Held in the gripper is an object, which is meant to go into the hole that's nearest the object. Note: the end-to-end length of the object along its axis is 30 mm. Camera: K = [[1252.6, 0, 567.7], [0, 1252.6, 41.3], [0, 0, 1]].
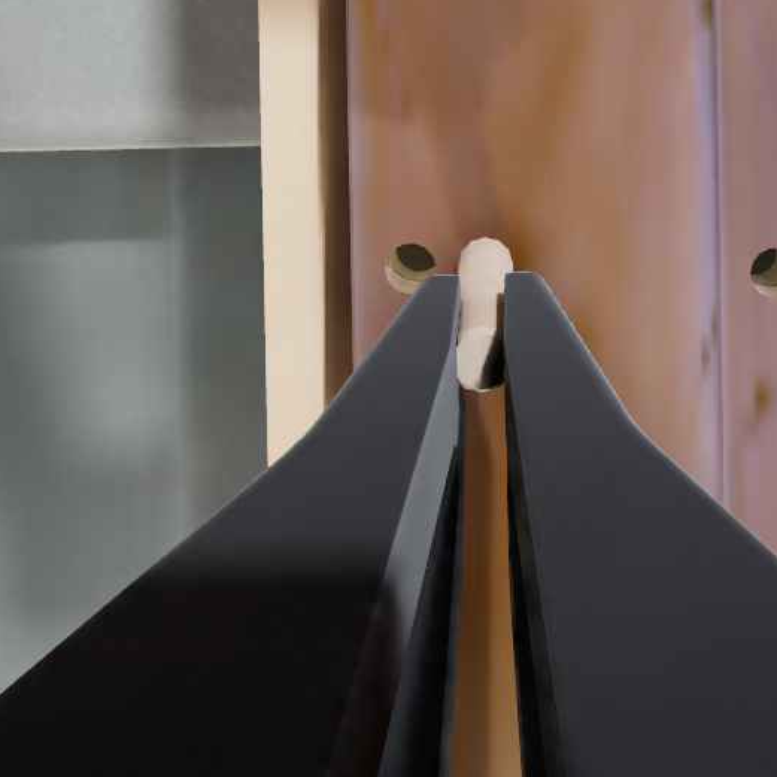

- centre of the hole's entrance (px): (410,268)
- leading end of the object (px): (485,262)

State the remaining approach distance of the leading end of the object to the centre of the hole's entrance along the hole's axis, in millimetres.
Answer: Hard to tell from nearly end-on: probably 0 to 8 mm. A look from the side would settle it.
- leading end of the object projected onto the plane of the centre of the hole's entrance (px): (486,257)
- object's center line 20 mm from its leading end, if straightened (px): (480,303)

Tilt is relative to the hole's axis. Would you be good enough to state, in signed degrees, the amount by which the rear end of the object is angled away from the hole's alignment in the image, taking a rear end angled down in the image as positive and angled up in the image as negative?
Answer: +5°

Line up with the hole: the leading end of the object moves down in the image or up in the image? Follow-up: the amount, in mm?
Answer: 1.2 mm down

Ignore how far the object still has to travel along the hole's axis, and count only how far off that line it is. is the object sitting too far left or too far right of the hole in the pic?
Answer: too far right

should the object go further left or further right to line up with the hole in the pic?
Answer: further left
